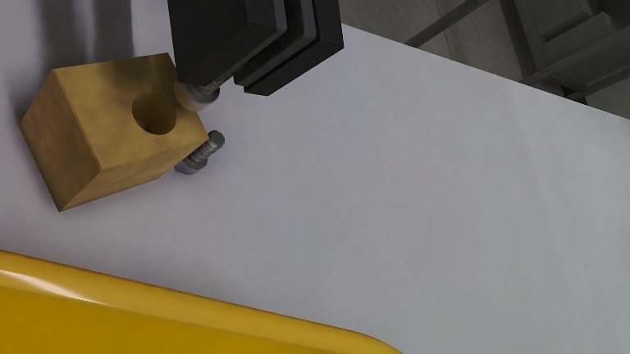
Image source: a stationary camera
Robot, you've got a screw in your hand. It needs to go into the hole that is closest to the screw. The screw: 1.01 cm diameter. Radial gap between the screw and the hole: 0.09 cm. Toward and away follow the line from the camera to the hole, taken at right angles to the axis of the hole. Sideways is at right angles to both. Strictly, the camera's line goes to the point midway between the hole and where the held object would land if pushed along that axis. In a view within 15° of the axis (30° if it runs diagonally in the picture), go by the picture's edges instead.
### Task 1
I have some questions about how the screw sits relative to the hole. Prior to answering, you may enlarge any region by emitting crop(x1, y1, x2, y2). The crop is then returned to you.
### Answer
crop(110, 40, 230, 160)
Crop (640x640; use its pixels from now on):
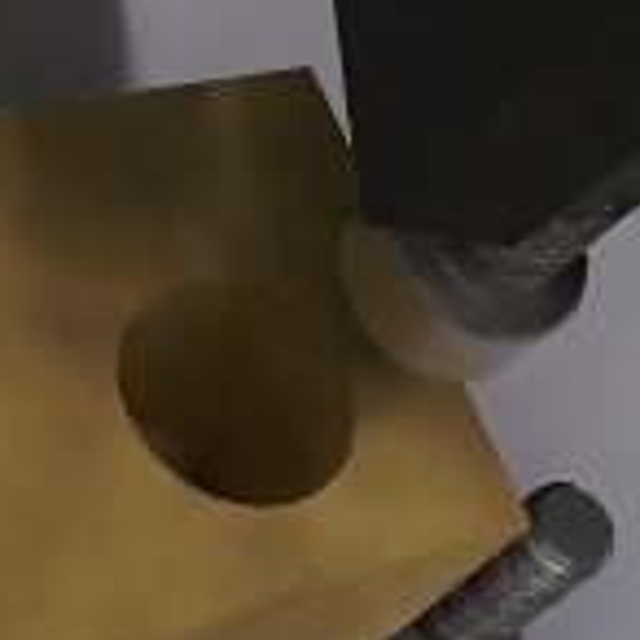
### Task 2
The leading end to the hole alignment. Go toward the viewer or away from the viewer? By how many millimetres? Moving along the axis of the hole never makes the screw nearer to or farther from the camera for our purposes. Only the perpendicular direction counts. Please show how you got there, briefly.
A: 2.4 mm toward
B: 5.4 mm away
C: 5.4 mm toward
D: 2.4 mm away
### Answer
Leading end at [433, 286], hole at [239, 392]
Gap along the axis ≈ 9.4 mm
Pushed straight in, it lands at [345, 370]
Its miss has a component of 89.5 px away from the viewer
Scale that way ≈ 16.53 px/mm
Offset = 89.5 / 16.53 = 5.4 mm
Final answer: C
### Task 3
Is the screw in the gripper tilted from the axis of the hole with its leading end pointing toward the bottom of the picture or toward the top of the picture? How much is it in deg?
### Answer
Up, 2°
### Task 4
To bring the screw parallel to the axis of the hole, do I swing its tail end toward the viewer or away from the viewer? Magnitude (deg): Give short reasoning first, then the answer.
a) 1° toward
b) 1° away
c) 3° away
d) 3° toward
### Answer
Leading end at [433, 286]
10 mm back along its center line: [535, 201]
If it were straight, that would be at [537, 188]
The difference has a component of 10.3 px toward the viewer
At about 16.48 px/mm, that's 10.3 / 16.48 = 0.6 mm
Its tail end leans asin(0.6 / 10) = 3° that way, so its leading end points away from the viewer
Final answer: c
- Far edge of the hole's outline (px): [310, 323]
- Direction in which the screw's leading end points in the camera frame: [-0.63, 0.27, 0.73]
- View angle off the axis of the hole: 36°
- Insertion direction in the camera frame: [-0.63, 0.33, 0.70]
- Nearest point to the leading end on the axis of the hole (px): [324, 306]
